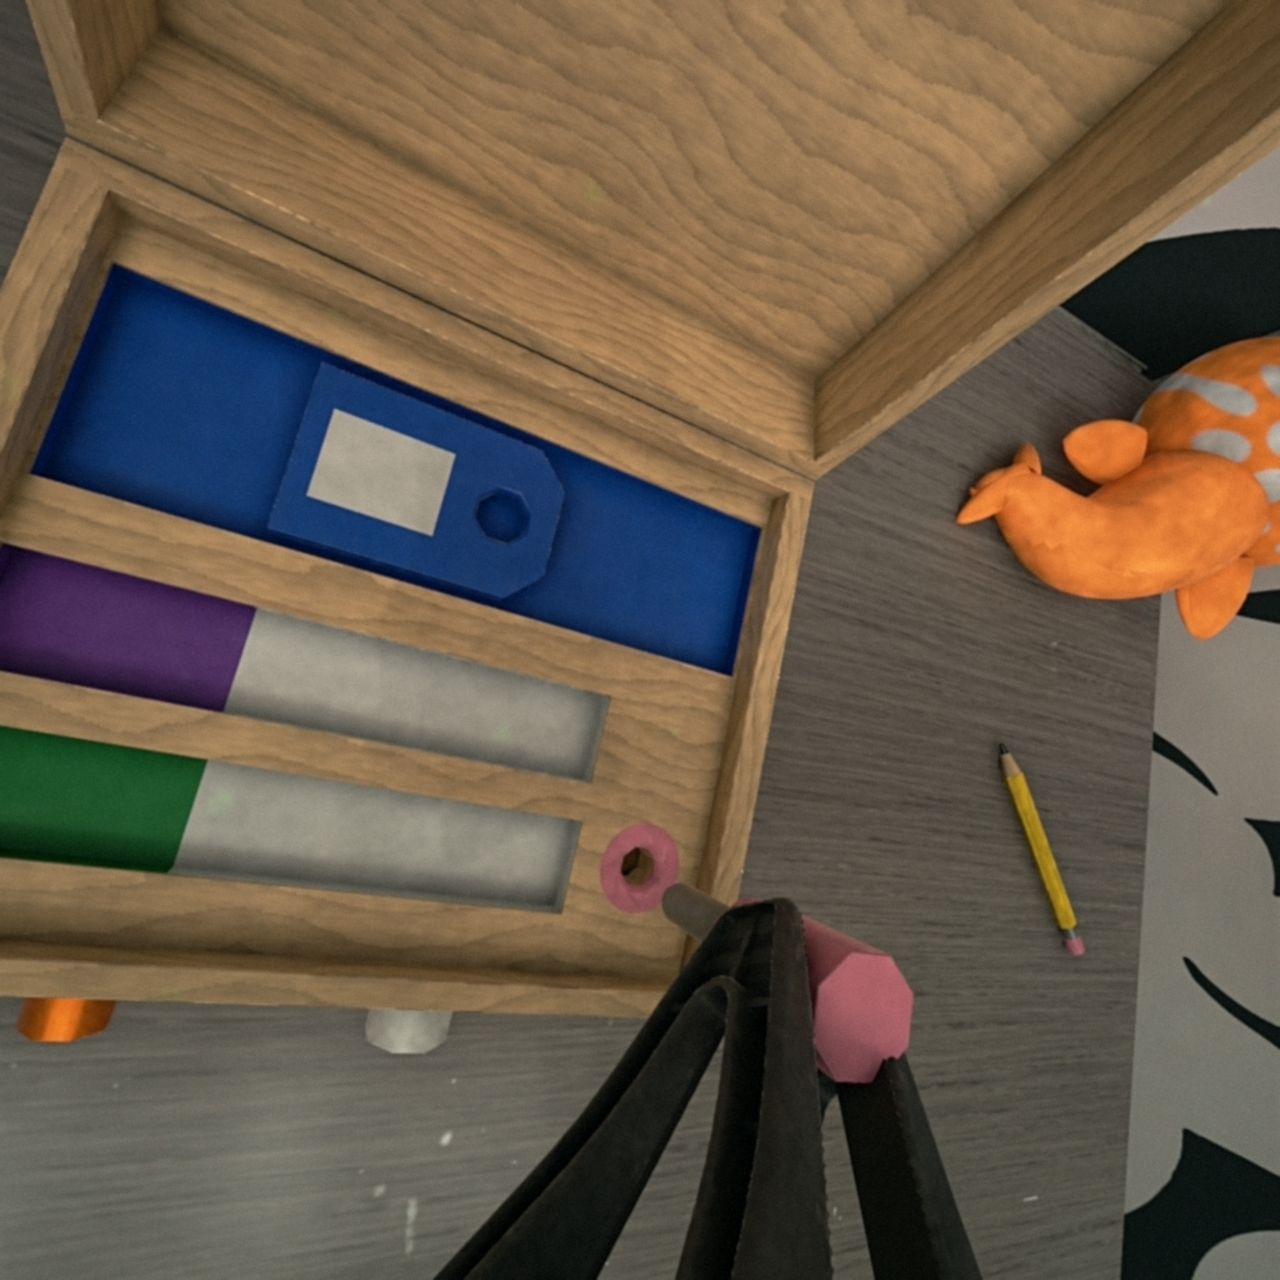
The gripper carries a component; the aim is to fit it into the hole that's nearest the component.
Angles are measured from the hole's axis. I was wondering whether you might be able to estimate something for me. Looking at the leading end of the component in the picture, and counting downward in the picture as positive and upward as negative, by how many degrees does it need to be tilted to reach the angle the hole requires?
-4°

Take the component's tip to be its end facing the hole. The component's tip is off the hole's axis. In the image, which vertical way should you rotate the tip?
Up

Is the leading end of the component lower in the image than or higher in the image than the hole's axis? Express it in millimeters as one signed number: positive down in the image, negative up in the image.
-1.1

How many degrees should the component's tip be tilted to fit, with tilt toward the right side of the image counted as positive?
-4°

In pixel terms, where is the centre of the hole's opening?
[640, 867]

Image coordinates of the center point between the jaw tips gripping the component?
[800, 954]

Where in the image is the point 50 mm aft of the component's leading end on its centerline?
[816, 987]

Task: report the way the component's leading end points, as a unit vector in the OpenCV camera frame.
[-0.35, 0.13, 0.93]

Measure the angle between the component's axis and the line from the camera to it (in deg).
27 degrees

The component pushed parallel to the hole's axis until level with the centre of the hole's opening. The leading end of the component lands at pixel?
[623, 865]
